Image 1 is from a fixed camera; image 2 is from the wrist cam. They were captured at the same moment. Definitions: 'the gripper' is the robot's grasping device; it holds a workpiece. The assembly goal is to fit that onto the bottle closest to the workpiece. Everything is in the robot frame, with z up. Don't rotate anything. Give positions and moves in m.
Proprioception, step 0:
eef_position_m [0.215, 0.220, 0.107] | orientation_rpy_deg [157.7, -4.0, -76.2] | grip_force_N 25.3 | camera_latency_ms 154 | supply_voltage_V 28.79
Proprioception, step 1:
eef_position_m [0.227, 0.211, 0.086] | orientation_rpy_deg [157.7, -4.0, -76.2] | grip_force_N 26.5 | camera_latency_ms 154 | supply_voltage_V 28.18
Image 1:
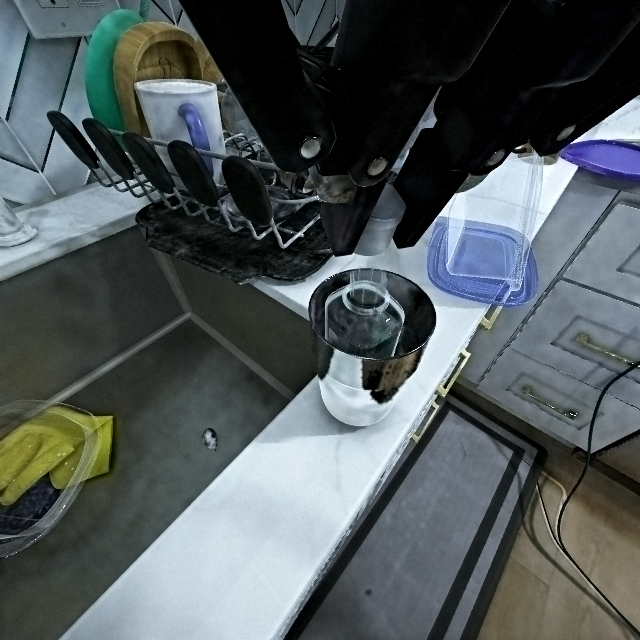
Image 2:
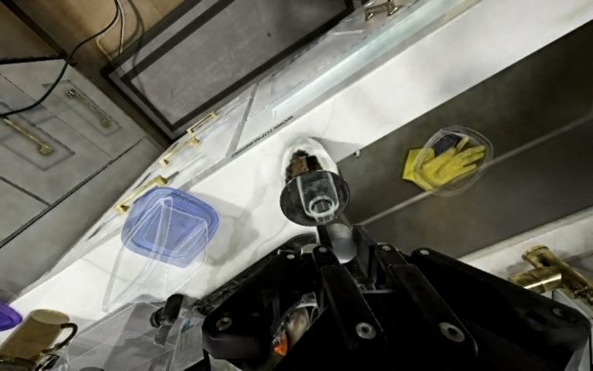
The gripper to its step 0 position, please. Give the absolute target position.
[0.215, 0.220, 0.107]
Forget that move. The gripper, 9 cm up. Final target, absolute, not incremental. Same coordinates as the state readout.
[0.227, 0.211, 0.176]
